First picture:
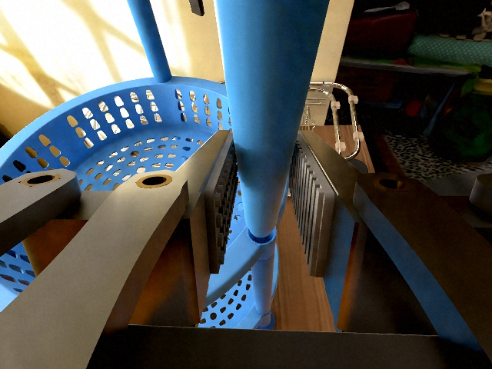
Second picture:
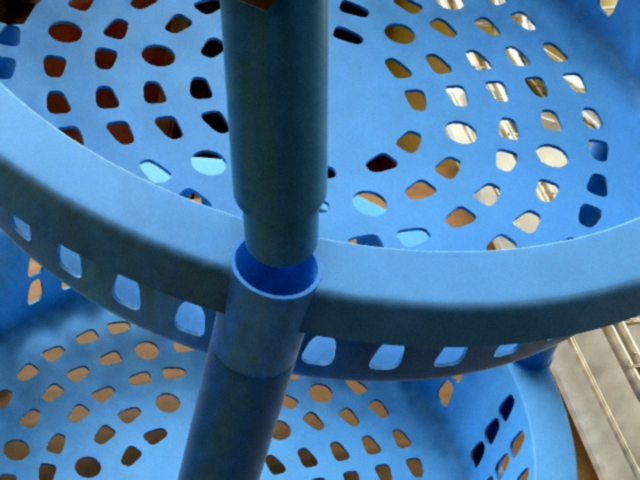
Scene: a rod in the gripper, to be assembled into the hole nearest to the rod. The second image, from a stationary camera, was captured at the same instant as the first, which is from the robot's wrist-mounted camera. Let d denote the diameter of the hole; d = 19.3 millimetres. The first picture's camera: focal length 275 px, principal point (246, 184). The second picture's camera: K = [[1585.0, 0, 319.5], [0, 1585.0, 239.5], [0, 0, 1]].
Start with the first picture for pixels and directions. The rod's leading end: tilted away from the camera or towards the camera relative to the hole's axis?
away
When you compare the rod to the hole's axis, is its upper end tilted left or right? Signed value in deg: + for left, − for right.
-1
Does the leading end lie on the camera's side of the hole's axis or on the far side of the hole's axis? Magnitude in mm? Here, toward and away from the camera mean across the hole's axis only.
camera's side, 0.1 mm
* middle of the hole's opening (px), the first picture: (261, 231)
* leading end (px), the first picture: (260, 226)
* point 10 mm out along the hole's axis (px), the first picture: (261, 224)
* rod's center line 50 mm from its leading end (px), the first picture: (261, 202)
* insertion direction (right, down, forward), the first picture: [0.06, 0.60, 0.80]
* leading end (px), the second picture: (281, 239)
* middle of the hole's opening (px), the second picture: (276, 264)
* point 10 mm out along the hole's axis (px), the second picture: (284, 234)
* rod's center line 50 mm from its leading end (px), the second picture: (277, 90)
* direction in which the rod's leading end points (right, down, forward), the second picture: [0.00, 0.62, 0.78]
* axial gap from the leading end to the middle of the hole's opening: 7.9 mm
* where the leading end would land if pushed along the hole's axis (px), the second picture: (275, 262)
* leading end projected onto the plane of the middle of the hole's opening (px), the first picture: (260, 231)
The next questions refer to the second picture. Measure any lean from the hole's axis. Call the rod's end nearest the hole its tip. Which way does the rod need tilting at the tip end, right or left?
Left
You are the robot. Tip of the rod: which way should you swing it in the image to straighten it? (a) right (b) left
b
